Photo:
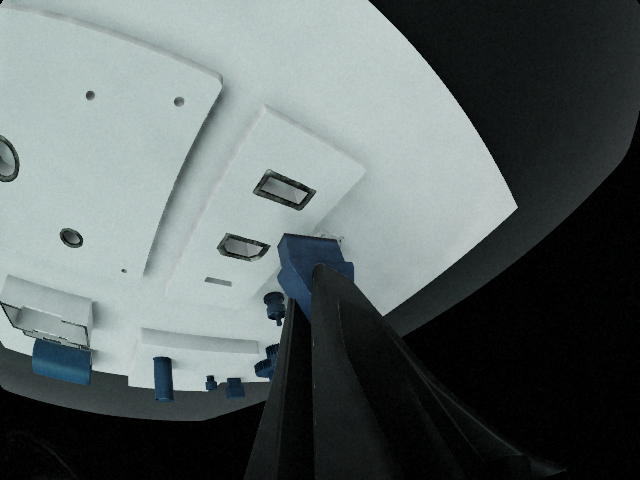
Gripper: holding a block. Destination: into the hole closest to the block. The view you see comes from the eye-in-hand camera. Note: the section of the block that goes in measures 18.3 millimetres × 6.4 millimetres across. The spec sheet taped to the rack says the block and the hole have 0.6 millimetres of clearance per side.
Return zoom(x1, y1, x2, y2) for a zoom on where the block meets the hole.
zoom(270, 140, 430, 300)
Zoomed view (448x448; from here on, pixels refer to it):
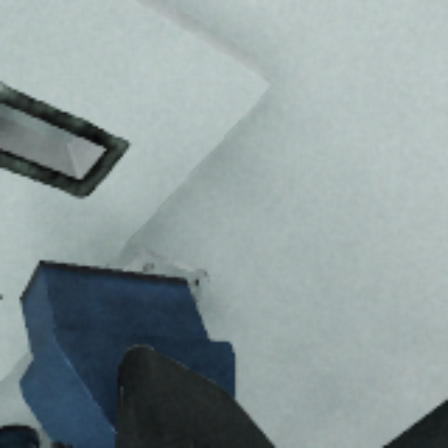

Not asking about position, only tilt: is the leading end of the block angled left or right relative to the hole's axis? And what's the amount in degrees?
Right, 1 degree

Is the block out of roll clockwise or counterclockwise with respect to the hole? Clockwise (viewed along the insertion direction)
Counterclockwise

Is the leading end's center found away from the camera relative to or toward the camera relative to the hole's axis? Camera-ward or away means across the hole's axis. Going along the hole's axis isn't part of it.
Toward

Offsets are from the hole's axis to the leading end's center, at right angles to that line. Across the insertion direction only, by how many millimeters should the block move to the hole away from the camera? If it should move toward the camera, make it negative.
+3.4 mm

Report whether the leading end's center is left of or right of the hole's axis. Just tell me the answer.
Right

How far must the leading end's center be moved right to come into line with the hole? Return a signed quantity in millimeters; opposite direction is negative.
-2.2

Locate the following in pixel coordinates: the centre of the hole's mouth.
(43, 146)

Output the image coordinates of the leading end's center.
(105, 288)

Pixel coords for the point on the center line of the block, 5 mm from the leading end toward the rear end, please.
(115, 323)

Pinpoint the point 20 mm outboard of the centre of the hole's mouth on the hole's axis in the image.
(72, 246)

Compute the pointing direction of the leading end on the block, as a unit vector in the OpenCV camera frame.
[-0.26, -0.76, 0.60]

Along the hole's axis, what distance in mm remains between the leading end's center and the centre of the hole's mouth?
30.5 mm

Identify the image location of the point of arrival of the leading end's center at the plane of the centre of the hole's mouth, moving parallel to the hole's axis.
(52, 123)

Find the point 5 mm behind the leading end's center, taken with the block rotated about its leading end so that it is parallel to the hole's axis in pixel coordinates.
(116, 323)

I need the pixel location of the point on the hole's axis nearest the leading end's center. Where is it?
(92, 311)

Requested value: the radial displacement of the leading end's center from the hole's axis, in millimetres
4.0 mm
